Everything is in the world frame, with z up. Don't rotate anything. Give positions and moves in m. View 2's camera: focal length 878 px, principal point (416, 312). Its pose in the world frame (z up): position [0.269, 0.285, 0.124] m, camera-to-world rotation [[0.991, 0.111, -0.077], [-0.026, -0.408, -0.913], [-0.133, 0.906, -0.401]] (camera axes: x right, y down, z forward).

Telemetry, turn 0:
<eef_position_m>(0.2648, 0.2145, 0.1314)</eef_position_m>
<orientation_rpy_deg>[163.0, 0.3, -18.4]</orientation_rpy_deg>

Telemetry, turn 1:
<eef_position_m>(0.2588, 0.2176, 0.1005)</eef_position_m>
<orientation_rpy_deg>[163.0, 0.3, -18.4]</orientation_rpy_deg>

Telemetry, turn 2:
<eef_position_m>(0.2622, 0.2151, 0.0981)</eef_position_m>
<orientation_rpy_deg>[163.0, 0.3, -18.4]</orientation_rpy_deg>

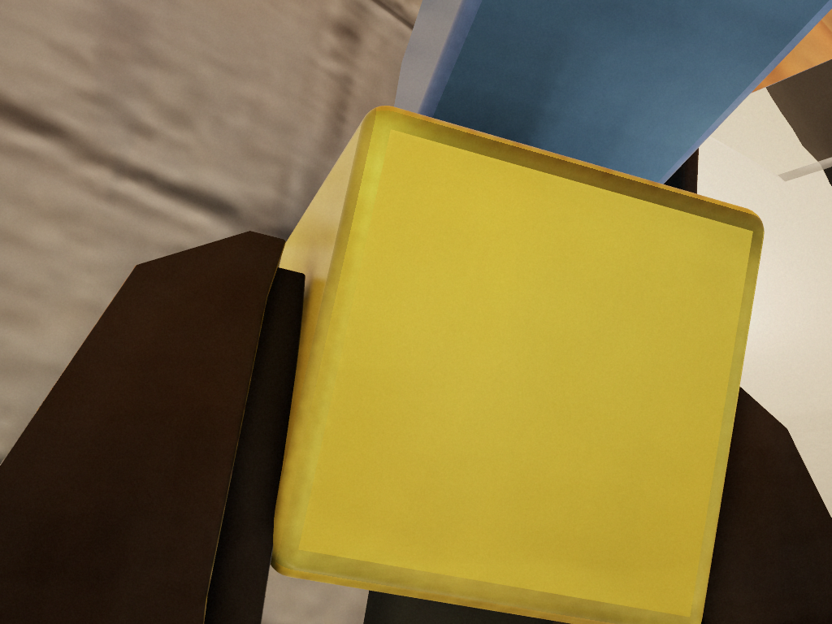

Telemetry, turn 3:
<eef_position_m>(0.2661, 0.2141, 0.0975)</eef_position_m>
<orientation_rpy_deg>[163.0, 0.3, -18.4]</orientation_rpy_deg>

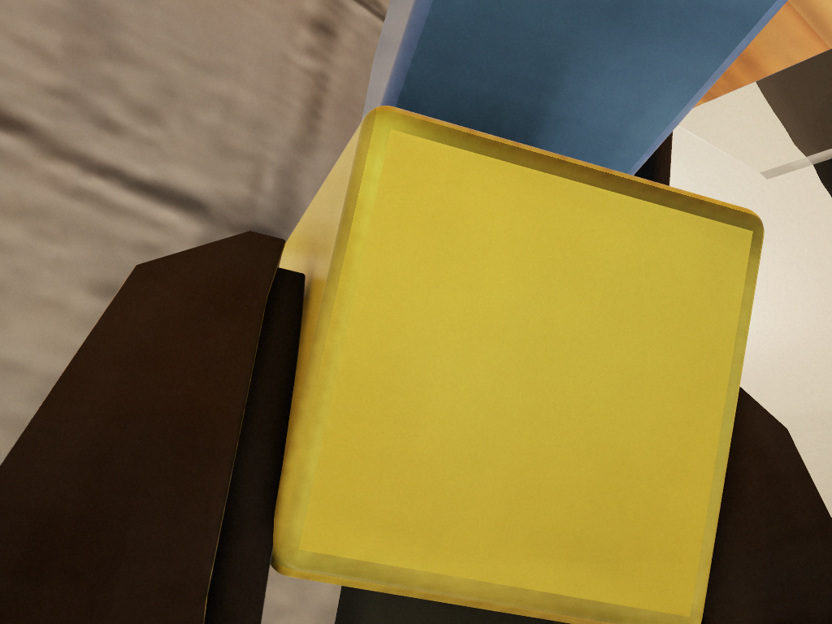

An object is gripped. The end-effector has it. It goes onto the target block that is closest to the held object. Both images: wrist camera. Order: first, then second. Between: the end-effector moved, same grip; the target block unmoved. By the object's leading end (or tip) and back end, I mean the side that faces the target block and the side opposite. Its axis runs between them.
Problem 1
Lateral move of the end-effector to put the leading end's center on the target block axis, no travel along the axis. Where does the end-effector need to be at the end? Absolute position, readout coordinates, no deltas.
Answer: (0.2712, 0.2137, 0.0975)
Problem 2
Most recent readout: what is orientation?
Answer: [163.0, 0.3, -18.4]
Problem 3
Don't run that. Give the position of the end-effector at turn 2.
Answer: (0.2622, 0.2151, 0.0981)
